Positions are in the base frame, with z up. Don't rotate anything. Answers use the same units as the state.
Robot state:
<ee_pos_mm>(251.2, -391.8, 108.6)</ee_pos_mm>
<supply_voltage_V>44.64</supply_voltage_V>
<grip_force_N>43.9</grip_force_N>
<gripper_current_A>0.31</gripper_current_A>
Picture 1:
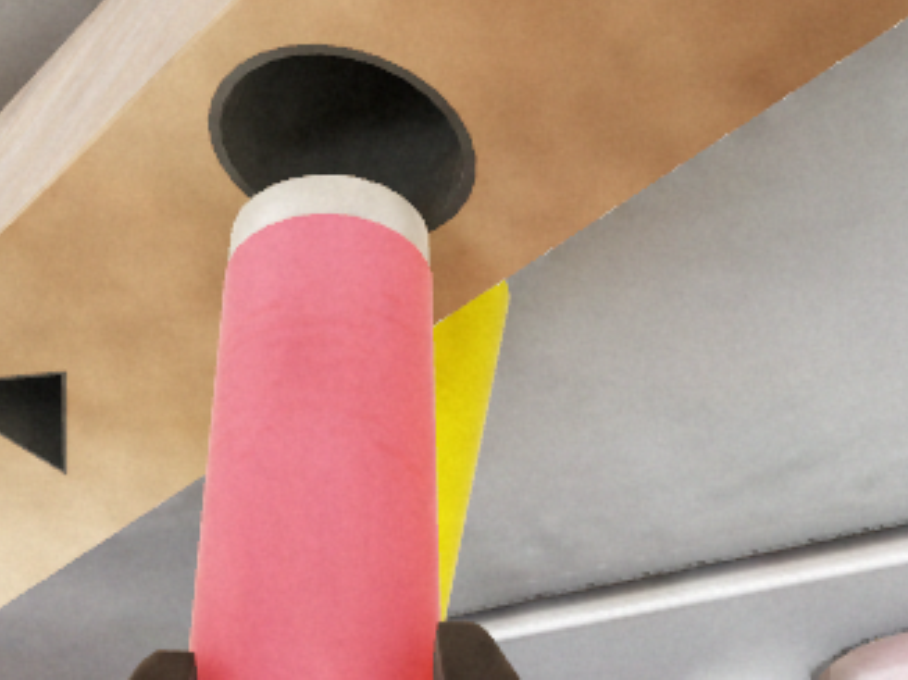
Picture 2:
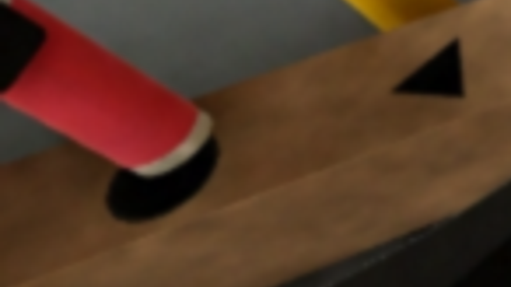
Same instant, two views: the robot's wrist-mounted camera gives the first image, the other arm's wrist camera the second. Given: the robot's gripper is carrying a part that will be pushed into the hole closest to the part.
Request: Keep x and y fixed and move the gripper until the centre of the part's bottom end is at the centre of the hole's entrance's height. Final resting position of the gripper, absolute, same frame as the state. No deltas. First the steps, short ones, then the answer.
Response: Now at (251.2, -391.8, 108.6)
Move by (0.0, 0.0, -4.5)
x: 251.2 + 0.0 = 251.2
y: -391.8 + 0.0 = -391.8
z: 108.6 - 4.5 = 104.1
So: (251.2, -391.8, 104.1)
